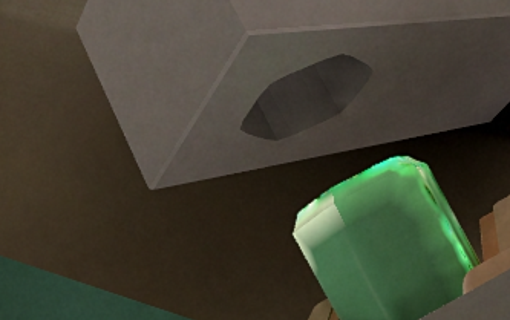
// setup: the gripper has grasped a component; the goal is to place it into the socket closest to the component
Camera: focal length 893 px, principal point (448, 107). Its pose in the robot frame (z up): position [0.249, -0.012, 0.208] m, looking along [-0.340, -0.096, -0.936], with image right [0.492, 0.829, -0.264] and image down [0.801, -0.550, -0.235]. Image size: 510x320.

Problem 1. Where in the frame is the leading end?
(352, 179)

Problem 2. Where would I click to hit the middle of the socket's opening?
(308, 99)

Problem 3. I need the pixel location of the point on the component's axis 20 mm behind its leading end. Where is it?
(410, 289)

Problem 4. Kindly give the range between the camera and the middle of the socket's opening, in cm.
15.8 cm

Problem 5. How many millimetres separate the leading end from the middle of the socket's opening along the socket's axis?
18 mm

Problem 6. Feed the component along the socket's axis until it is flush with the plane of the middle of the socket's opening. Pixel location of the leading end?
(302, 90)

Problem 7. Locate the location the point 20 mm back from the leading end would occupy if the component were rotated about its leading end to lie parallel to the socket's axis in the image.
(410, 286)

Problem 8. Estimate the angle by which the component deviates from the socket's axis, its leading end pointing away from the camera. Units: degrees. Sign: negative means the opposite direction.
-11.2

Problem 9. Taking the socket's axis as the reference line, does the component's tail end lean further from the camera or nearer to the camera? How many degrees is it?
Further, 11.2 degrees

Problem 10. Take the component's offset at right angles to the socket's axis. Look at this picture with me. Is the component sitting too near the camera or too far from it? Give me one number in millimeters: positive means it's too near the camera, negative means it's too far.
+4 mm

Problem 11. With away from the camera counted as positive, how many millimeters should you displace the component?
4 mm

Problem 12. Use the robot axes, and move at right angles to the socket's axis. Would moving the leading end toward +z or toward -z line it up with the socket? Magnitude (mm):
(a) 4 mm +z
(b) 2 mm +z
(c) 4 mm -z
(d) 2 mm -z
c

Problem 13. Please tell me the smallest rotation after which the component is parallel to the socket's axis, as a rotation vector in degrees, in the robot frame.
[0, -11, 3]

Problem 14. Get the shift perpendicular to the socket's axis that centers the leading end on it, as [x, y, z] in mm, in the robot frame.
[0.0, -1.0, -4.1]

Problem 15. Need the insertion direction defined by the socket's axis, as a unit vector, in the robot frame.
[-1.00, 0.00, 0.00]

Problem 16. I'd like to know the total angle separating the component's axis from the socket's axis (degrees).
11.2 degrees
